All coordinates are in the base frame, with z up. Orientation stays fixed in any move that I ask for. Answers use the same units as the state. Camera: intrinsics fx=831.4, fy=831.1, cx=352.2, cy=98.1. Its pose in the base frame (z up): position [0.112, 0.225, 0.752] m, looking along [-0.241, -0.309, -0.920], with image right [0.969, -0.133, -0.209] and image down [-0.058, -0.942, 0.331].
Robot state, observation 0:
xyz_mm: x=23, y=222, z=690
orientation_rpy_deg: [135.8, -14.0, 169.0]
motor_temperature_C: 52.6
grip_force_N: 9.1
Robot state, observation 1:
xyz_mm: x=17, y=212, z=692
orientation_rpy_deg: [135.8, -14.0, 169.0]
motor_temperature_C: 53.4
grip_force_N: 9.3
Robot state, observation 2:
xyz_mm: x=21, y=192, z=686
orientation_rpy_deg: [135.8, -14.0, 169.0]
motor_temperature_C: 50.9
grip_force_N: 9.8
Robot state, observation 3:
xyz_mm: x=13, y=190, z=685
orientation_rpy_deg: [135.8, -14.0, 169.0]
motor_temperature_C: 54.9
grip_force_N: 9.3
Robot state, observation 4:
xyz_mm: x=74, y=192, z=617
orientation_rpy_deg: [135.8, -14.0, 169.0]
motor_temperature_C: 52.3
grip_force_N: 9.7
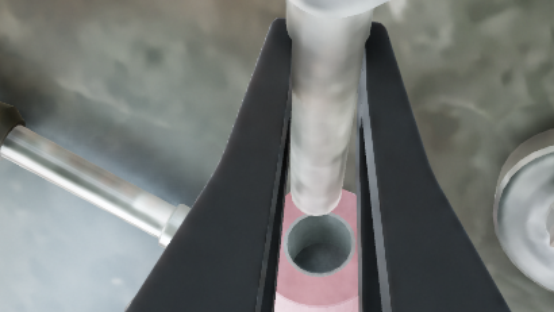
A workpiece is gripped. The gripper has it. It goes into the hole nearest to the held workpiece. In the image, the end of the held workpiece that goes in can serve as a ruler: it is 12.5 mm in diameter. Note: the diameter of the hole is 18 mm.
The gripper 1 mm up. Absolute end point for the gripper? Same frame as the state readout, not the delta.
x=74, y=192, z=618
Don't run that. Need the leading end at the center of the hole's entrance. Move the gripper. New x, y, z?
x=67, y=169, z=601
